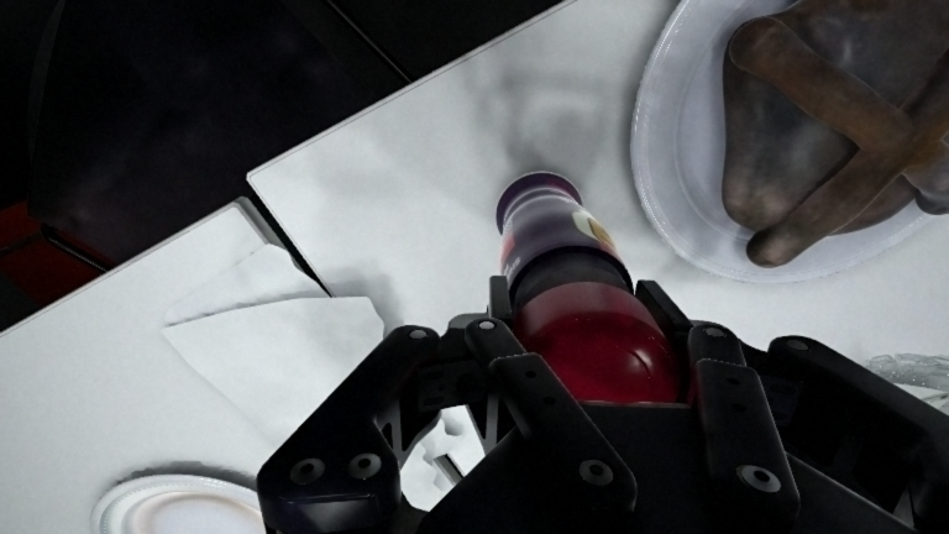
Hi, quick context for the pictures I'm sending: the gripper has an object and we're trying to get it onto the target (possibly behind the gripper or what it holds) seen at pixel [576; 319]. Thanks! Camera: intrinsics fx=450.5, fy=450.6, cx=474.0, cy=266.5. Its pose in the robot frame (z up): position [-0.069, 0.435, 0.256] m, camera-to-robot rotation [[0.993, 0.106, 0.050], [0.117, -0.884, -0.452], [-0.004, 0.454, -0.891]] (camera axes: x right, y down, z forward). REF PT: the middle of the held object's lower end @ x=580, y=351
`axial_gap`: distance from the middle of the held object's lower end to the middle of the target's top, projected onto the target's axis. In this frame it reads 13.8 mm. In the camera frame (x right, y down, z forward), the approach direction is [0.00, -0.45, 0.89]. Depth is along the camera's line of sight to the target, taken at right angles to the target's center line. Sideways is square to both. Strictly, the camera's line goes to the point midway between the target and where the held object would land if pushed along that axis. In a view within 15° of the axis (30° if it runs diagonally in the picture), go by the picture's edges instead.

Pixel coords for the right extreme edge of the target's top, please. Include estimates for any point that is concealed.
x=635, y=301
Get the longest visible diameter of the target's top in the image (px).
121 px
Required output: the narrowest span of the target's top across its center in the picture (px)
97 px
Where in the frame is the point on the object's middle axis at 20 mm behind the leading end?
x=592, y=389
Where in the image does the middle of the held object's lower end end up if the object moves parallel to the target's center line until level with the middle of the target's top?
x=572, y=327
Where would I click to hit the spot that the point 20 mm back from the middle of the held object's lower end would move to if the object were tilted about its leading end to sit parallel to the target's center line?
x=594, y=394
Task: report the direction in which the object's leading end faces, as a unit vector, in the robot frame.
[0.04, -0.08, -1.00]
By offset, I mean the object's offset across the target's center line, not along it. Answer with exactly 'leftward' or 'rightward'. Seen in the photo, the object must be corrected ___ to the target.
rightward
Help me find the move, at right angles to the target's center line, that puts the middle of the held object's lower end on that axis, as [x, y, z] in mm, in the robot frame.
[0.7, 3.3, 0.0]
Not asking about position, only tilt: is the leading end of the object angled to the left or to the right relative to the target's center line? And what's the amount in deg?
0.0°
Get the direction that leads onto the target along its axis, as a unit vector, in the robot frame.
[0.00, 0.00, -1.00]
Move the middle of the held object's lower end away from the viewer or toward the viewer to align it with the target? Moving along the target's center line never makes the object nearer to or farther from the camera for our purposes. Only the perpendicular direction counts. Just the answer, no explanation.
Toward
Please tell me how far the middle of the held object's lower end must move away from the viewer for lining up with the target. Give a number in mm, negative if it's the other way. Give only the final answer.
-2.6
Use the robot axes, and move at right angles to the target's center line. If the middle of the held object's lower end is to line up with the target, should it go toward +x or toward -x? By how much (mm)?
+x, 0.7 mm
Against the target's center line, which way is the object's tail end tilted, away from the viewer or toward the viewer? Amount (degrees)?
Toward, 5.4°
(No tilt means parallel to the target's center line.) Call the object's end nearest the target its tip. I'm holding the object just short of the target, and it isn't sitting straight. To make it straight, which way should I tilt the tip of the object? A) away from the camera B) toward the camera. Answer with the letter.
B
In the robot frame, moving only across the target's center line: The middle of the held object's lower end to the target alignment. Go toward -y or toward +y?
+y
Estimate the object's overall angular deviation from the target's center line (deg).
5.4°
